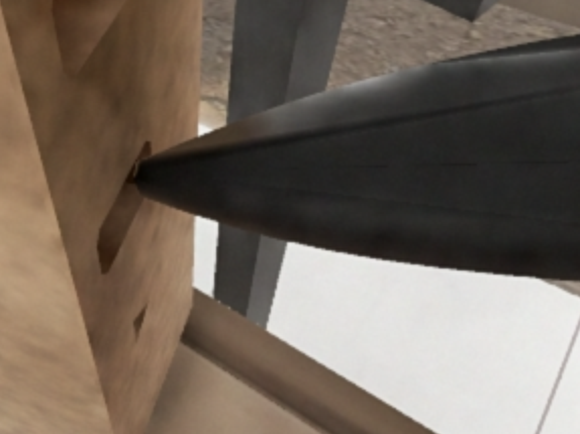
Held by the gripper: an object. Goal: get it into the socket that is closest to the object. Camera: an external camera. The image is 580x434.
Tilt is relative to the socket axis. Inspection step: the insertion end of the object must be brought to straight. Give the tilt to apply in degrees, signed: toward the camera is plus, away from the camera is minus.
3°
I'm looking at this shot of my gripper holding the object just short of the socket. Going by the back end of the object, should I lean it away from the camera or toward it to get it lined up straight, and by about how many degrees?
Away from the camera, 3°
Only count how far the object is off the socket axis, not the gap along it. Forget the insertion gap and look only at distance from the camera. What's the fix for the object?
Move it away from the camera.
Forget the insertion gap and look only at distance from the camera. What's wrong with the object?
Too close to the camera.
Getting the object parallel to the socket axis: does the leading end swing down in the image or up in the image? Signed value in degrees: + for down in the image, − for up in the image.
-16
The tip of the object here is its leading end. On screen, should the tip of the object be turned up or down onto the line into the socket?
up
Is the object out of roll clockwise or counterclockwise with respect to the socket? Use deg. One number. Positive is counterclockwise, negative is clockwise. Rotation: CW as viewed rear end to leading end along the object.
4
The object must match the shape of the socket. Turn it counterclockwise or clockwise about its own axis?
Clockwise
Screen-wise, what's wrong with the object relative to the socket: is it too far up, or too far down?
It's too far up on the screen.
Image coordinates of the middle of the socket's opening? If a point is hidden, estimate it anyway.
x=127, y=206
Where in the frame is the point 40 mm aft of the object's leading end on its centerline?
x=491, y=156
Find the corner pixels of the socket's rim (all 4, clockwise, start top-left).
x=150, y=132, x=152, y=180, x=103, y=282, x=94, y=238
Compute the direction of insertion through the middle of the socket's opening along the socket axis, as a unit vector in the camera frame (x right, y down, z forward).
[-0.94, -0.26, 0.23]
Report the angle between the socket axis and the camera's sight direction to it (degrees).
73°
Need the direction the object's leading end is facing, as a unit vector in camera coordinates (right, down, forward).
[-0.96, 0.02, 0.29]
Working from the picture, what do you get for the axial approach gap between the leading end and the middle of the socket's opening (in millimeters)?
1.5 mm
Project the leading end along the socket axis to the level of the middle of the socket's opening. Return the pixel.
x=128, y=176
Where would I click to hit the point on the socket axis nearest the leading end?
x=137, y=208
